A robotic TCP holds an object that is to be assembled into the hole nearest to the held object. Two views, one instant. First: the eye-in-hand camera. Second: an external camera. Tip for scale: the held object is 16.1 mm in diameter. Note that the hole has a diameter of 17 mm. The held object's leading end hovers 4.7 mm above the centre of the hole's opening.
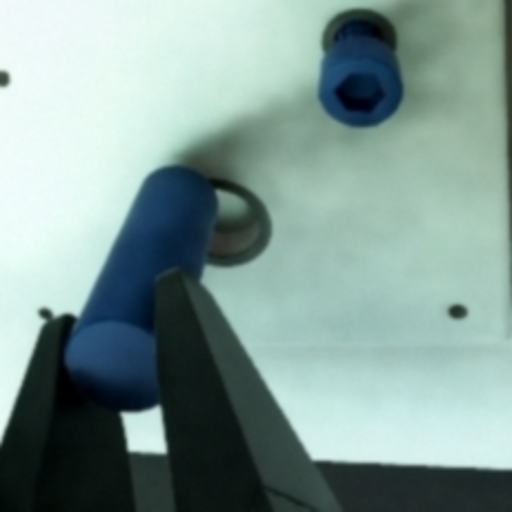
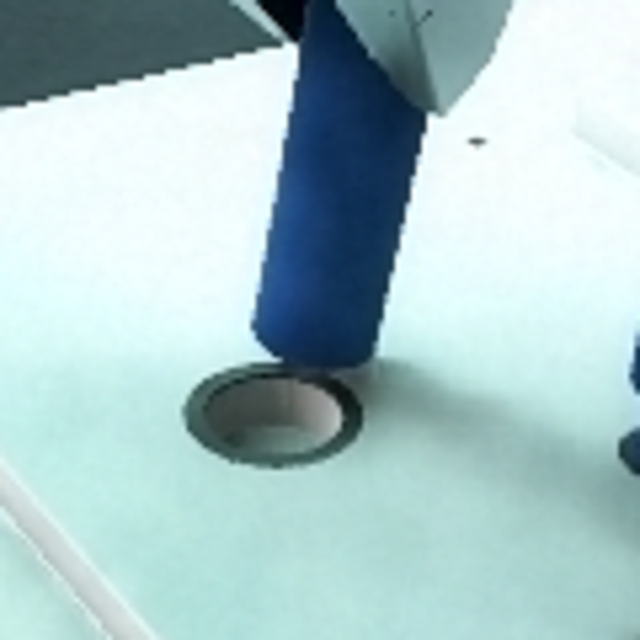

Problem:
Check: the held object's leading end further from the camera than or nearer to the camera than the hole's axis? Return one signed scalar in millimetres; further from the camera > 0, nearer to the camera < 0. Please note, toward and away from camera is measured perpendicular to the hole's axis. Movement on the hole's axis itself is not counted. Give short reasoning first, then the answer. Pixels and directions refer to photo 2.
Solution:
Photo 2: leading end at (313, 338), hole at (273, 413)
Photo 1: leading end at (178, 201), hole at (217, 224)
Let g be the gap along the axis, d the offset away from photo 2's camera, and s the offset to the right in photo 2
s ≈ 4.6 mm
In photo 2 it looks 9.5 mm out along the axis: 0.81 g + 0.59 d - 0.01 s = 9.5
In photo 1 it looks -8.5 mm across the axis (right is positive): -0.97 d + 0.24 s = -8.5
Solving: g = 4.6 mm, d = 9.9 mm
Final answer: +9.9

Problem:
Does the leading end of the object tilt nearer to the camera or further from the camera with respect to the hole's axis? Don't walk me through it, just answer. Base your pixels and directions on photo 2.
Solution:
nearer

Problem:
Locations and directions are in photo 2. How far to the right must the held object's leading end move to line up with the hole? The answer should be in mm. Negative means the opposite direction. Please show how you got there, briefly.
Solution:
Leading end at (313, 338), hole at (273, 413)
Gap along the axis ≈ 4.7 mm
Pushed straight in, it lands at (311, 369)
Its miss has a component of 36.6 px to the right
Scale that way ≈ 7.96 px/mm
Offset = 36.6 / 7.96 = 4.6 mm
Final answer: -4.6

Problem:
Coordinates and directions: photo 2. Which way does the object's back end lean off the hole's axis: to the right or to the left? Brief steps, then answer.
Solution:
Leading end at (313, 338)
30 mm back along its center line: (357, 120)
If it were straight, that would be at (322, 120)
The difference has a component of 35.4 px to the right
At about 8.64 px/mm, that's 35.4 / 8.64 = 4.1 mm
Its back end leans asin(4.1 / 30) = 8° that way, so its leading end points to the left
Final answer: right

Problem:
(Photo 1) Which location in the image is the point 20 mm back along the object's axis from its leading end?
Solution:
(159, 255)

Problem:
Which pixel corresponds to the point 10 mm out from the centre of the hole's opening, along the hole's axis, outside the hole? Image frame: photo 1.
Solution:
(210, 255)

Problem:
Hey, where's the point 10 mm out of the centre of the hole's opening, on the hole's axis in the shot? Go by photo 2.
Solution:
(275, 345)

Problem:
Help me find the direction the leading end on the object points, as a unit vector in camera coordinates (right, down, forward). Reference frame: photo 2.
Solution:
[-0.22, 0.76, 0.61]

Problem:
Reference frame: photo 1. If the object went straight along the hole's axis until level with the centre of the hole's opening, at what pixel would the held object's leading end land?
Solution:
(182, 187)
